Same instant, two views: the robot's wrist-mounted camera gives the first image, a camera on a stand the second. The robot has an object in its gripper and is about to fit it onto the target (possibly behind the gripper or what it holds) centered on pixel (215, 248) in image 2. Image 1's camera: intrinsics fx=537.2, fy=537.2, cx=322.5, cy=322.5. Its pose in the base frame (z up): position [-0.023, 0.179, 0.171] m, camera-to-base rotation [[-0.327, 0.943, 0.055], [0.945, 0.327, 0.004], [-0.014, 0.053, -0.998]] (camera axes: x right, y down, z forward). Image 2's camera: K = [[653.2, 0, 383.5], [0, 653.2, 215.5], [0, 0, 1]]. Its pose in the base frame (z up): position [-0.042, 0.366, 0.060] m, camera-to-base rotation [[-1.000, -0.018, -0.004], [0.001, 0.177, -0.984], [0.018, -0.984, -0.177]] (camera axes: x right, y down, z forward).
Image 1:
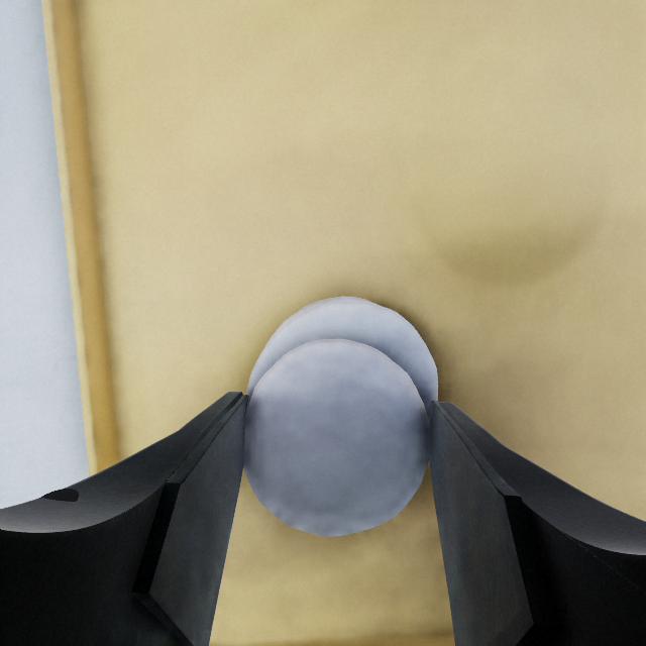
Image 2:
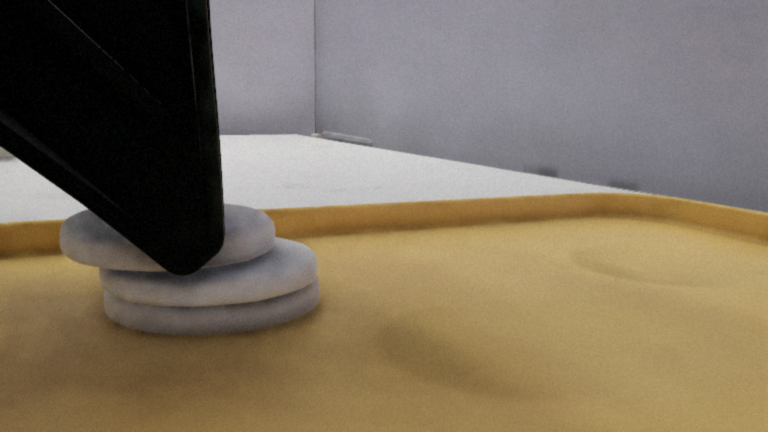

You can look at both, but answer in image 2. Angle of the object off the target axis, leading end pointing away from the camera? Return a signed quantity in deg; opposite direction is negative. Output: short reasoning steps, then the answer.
Leading end at (172, 244)
10 mm back along its center line: (171, 207)
If it were straight, that would be at (170, 207)
The difference has a component of 0.2 px nearer to the camera
At about 0.62 px/mm, that's 0.2 / 0.62 = 0.3 mm
Its rear end leans asin(0.3 / 10) = 2° that way, so its leading end points further from the camera
Answer: 2
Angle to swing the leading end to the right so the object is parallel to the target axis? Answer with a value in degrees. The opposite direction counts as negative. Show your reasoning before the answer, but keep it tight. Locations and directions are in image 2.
Leading end at (172, 244)
10 mm back along its center line: (171, 207)
If it were straight, that would be at (170, 207)
The difference has a component of 1.0 px to the right
At about 3.93 px/mm, that's 1.0 / 3.93 = 0.3 mm
Its rear end leans asin(0.3 / 10) = 2° that way, so its leading end points to the left
Answer: 2
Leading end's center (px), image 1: (334, 434)
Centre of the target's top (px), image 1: (342, 395)
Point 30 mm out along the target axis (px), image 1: (345, 419)
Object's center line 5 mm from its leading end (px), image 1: (335, 438)
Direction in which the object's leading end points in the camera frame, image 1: [-0.01, -0.03, 1.00]
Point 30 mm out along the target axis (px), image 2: (212, 138)
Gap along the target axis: 1.4 mm
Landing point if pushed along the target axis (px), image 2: (172, 249)
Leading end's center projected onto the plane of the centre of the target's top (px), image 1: (334, 433)
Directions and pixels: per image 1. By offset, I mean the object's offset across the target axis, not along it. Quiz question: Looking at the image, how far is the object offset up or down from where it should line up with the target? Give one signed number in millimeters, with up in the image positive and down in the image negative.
-11.1 mm
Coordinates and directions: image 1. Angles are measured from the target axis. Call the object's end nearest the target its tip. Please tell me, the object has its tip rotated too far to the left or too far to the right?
Too far to the left.
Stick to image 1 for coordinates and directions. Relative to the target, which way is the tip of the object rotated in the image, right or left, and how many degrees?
Left, 2 degrees
